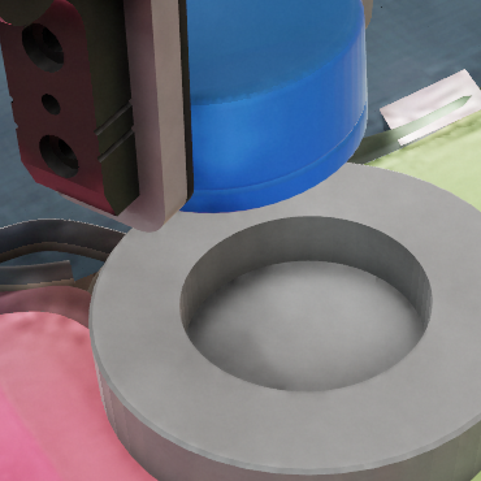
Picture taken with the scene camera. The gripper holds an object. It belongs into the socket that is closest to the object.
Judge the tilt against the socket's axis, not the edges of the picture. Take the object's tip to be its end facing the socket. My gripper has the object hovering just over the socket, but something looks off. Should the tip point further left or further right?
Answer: Further left.
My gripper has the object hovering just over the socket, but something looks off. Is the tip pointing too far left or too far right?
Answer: Too far right.
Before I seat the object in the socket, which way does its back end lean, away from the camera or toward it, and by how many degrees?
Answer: Away from the camera, by 2.4 degrees.
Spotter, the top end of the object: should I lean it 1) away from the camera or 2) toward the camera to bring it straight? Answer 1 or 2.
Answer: 2
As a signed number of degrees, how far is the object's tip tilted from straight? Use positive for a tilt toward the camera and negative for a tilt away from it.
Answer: +2.4°
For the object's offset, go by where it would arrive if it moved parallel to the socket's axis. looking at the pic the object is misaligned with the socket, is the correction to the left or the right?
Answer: to the right
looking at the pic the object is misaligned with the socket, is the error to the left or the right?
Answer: to the left
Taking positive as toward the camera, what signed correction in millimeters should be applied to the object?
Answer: -5.3 mm
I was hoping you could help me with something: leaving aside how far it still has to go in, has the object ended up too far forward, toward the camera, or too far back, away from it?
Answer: forward
